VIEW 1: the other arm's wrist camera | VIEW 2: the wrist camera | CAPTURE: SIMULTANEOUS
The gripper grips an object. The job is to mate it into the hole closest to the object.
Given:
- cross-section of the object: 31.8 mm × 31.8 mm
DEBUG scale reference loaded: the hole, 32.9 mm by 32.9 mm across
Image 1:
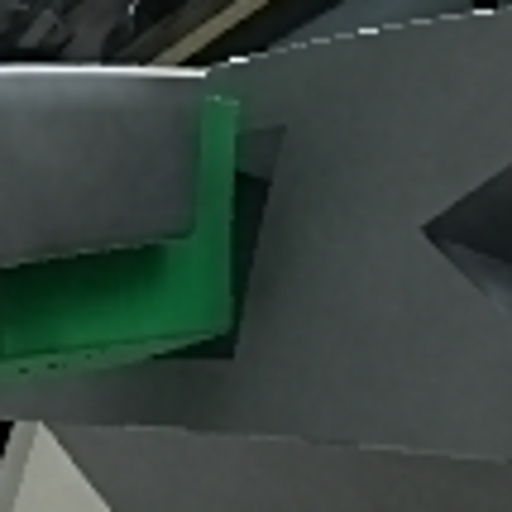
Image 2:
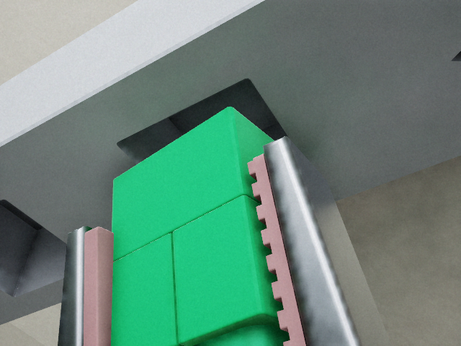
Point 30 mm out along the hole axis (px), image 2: (219, 276)
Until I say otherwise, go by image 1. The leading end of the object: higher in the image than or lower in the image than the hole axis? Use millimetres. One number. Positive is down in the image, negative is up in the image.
-0.3
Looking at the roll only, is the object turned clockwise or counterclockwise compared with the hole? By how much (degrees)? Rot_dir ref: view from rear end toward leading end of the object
8 degrees counterclockwise
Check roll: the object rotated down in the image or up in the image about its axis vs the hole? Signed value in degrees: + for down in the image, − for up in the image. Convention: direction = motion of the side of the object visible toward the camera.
-8
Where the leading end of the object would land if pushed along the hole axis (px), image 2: (218, 161)
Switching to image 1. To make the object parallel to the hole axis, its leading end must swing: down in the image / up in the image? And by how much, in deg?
11 degrees down
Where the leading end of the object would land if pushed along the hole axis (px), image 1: (197, 243)
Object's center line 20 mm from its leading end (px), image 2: (228, 261)
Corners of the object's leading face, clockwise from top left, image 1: (125, 155), (238, 98), (233, 331), (124, 365)
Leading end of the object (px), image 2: (218, 177)
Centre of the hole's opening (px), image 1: (197, 245)
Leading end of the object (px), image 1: (173, 237)
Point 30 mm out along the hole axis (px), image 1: (40, 206)
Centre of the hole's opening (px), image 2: (219, 162)
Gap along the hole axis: 4.9 mm
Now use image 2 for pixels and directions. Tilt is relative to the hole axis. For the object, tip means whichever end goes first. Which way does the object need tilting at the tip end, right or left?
Right
